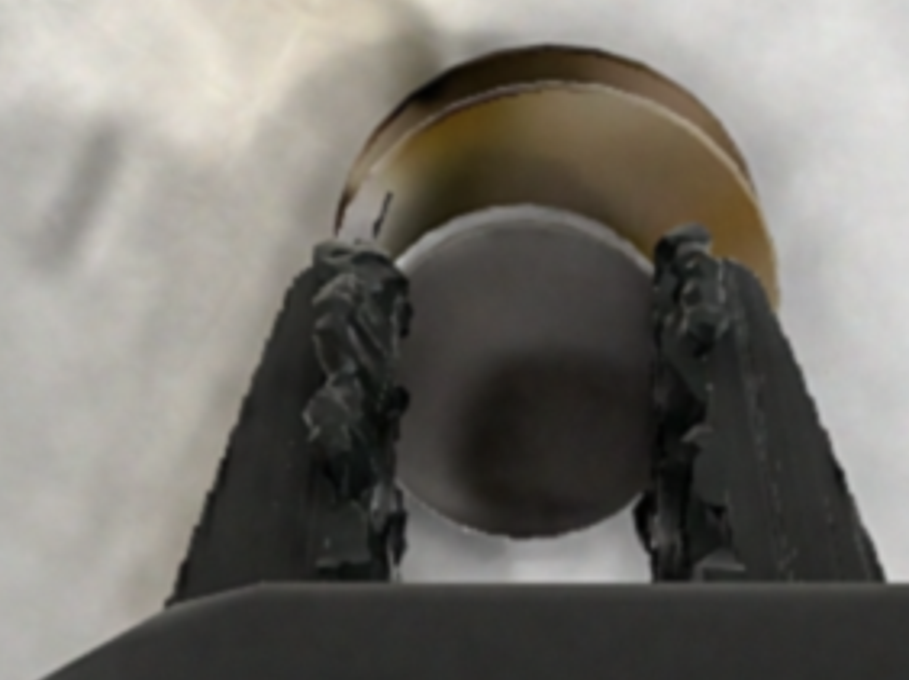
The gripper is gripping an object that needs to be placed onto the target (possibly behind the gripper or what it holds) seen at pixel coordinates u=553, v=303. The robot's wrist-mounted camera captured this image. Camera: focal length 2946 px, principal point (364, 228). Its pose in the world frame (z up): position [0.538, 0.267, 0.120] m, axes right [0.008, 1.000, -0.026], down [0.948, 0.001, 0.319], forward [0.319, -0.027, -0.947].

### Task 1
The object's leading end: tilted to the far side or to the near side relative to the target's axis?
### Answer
Far side
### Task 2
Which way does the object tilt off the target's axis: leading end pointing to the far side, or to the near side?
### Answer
Far side
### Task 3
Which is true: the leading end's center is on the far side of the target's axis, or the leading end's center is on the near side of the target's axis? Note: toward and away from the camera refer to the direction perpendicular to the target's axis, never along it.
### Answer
Far side
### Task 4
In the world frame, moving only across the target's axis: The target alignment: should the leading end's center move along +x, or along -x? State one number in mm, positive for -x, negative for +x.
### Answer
3
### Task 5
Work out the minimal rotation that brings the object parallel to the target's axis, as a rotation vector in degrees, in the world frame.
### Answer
[-1, 5, 0]
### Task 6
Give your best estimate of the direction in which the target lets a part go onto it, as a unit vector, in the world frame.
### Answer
[0.00, 0.00, -1.00]
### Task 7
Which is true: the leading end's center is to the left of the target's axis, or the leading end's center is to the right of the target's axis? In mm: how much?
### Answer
2 mm left
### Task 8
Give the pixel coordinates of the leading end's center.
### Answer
(522, 361)
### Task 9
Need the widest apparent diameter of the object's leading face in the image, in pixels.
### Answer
325
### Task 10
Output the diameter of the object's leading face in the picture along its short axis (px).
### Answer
309
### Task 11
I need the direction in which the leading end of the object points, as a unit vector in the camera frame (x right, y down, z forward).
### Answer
[0.04, -0.24, 0.97]
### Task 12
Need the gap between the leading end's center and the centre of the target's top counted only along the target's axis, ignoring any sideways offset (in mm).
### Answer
1
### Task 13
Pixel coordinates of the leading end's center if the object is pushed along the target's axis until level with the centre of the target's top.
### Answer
(521, 352)
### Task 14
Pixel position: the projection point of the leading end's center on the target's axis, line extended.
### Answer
(554, 312)
